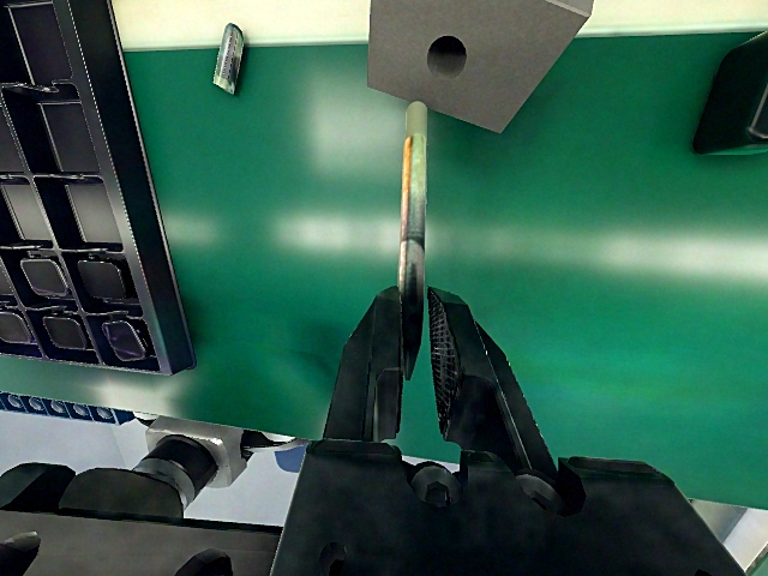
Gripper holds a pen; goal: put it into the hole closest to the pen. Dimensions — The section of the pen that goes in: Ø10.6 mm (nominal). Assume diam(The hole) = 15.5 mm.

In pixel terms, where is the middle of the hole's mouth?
(446, 59)
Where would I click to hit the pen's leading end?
(416, 109)
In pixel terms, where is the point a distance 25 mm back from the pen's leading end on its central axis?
(415, 158)
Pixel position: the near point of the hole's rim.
(453, 36)
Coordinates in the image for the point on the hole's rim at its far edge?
(439, 79)
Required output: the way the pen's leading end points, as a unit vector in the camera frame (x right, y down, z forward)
[0.05, -0.99, 0.15]
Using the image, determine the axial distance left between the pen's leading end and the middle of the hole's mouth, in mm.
7
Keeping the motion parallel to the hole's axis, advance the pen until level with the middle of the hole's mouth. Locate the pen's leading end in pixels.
(420, 96)
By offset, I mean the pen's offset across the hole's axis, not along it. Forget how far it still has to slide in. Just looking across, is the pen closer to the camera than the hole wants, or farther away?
farther away
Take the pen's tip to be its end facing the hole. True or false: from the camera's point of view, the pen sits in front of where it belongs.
False
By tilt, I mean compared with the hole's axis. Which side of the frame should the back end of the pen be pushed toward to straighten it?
Left
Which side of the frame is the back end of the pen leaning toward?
Right
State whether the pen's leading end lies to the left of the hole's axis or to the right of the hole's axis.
left
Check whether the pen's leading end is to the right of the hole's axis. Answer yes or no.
no
